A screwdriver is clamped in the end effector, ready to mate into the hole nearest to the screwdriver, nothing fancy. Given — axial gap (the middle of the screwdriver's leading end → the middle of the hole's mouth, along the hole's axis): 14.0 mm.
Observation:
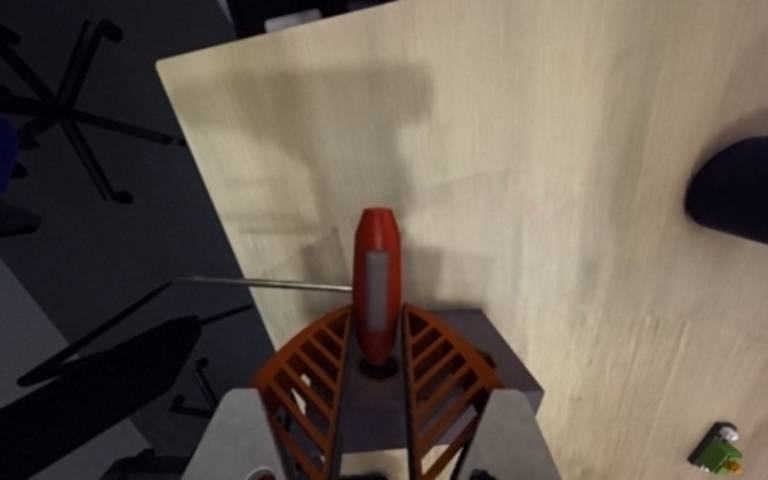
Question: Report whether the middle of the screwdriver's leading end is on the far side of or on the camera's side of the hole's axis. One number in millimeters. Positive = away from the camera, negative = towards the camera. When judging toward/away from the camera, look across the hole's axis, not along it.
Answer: -8.7
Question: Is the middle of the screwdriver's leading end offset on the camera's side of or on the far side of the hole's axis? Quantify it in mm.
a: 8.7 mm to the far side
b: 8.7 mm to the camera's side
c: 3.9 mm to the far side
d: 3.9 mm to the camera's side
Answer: b
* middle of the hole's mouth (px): [378, 365]
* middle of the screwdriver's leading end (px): [376, 359]
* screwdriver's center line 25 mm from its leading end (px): [376, 321]
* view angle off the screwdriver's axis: 44°
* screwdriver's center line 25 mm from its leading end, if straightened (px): [377, 322]
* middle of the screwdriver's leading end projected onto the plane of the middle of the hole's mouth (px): [375, 378]
